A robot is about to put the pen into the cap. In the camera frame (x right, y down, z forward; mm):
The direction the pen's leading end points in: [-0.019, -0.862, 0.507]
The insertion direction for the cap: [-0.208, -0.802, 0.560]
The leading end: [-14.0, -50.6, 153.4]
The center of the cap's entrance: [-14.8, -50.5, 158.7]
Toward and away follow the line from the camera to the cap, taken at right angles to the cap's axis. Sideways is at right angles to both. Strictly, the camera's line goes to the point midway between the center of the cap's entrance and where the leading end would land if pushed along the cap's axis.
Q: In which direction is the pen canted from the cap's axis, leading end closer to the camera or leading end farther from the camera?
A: closer
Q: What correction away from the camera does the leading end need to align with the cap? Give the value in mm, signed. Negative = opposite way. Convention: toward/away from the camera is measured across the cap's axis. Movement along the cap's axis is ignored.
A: 4
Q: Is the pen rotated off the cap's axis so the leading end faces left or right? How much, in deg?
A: 11° right
